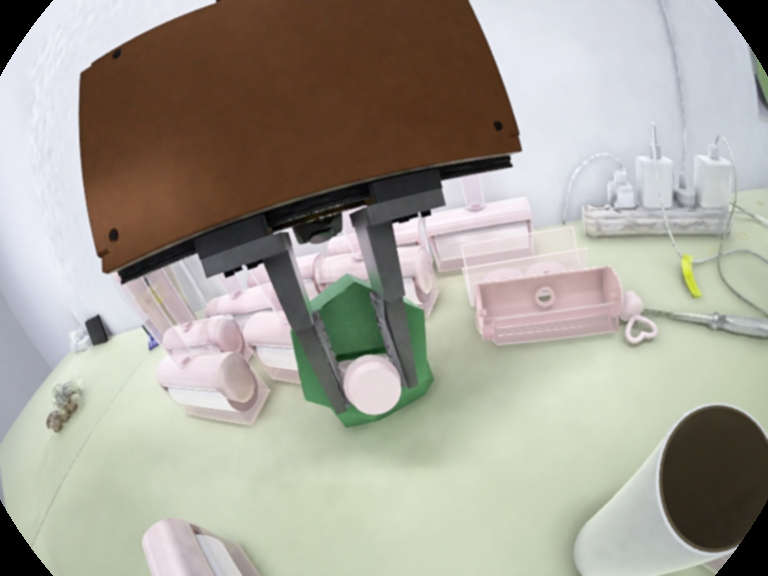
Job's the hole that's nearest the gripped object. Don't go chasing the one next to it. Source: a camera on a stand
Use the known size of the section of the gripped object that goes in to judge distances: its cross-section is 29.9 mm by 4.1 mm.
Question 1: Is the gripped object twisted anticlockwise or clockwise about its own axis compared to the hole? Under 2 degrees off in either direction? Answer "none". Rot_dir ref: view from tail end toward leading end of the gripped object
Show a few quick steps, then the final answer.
Across its leading end, its midline runs from [336, 364] to [384, 355]
Matched to the hole, that would run from [336, 364] to [385, 356]
So it's rolled about 1° anticlockwise
So: none
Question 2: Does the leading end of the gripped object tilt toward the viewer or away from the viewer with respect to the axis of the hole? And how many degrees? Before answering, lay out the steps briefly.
If it were straight, the gripped object would be seen about 26° from end-on
It's seen about 19° from end-on
Its tail end leans 26 - 19 = 7° toward the viewer, so its leading end points away from the viewer
So: away, 7 degrees
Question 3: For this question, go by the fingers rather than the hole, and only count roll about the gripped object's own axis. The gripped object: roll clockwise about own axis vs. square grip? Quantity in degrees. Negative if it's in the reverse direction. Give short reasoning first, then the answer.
Across its leading end, its midline runs from [336, 364] to [384, 355]
Square in the fingers, that would run from [337, 368] to [384, 352]
So it's rolled about 9° clockwise
So: 9
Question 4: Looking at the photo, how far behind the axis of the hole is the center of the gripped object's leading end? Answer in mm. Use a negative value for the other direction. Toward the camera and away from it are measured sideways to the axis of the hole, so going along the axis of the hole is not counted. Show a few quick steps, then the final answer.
Leading end at [360, 360], hole at [363, 357]
Gap along the axis ≈ 0.6 mm
Pushed straight in, it lands at [360, 359]
Its miss has a component of 0.8 px away from the viewer
Scale that way ≈ 1.84 px/mm
Offset = 0.8 / 1.84 = 0.4 mm
So: 0.4
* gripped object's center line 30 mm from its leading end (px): [371, 382]
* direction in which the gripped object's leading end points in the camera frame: [-0.21, -0.07, 0.97]
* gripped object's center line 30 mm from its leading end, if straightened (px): [373, 390]
